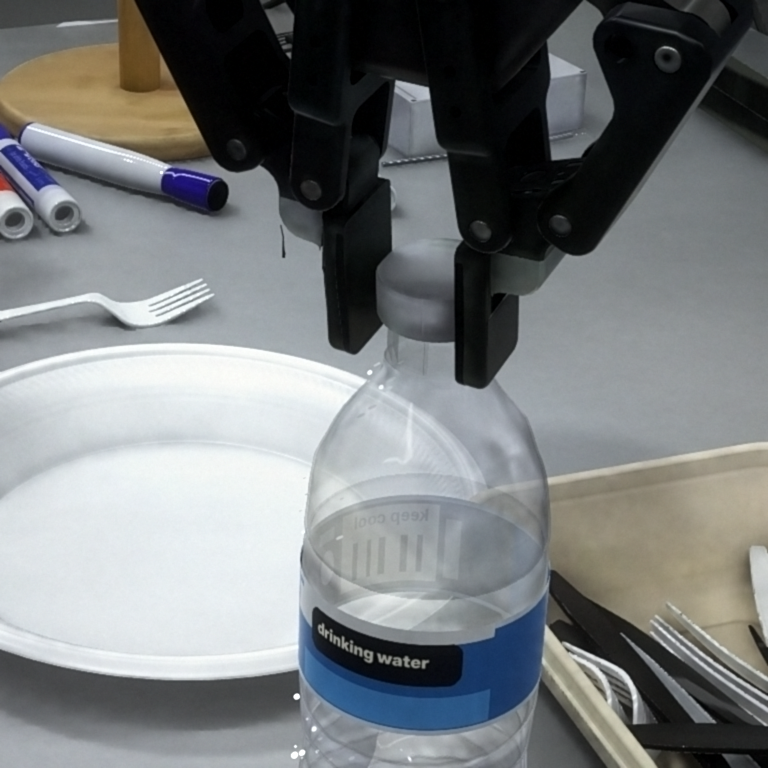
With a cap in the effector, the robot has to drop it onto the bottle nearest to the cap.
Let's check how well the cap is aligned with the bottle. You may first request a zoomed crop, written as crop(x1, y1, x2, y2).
crop(350, 190, 550, 390)
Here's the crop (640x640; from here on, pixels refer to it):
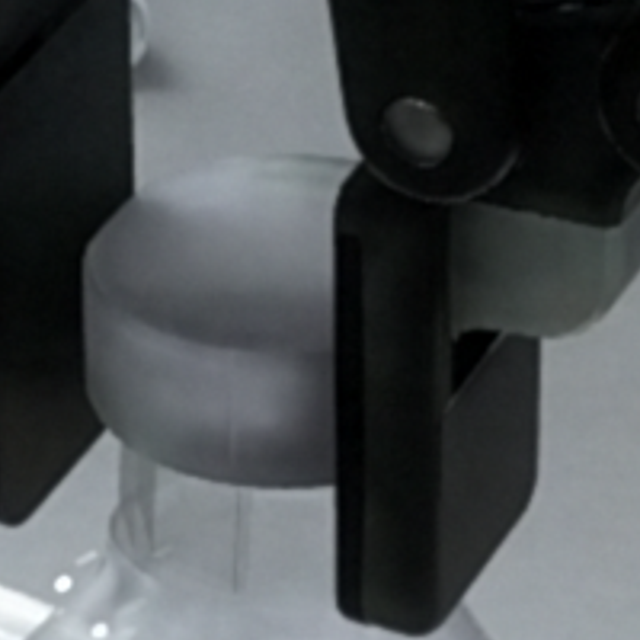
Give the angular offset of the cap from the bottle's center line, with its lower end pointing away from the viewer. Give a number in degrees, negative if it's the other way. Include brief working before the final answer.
If it were straight, the cap would be seen about 64° from end-on
It's seen about 59° from end-on
Its rear end leans 64 - 59 = 5° toward the viewer, so its lower end points away from the viewer
Answer: 5
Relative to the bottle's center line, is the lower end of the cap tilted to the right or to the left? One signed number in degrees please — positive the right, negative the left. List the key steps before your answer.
Lower end at (287, 389)
10 mm back along its center line: (287, 270)
If it were straight, that would be at (294, 265)
The difference has a component of 7.1 px to the left
At about 13.81 px/mm, that's 7.1 / 13.81 = 0.5 mm
Its rear end leans asin(0.5 / 10) = 3° that way, so its lower end points to the right
Answer: 3
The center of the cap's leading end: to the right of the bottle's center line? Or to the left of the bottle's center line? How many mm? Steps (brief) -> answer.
Lower end at (287, 389), bottle at (284, 424)
Gap along the axis ≈ 3.0 mm
Pushed straight on, it lands at (285, 426)
Its miss has a component of 1.2 px to the right
Scale that way ≈ 13.61 px/mm
Offset = 1.2 / 13.61 = 0.1 mm
Answer: 0.1 mm right
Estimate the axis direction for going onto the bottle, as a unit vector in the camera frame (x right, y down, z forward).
[-0.04, 0.88, 0.47]
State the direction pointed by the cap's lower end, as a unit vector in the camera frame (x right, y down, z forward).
[0.02, 0.84, 0.55]
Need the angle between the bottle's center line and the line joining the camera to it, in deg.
64
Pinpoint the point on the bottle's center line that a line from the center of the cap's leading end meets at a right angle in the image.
(286, 387)
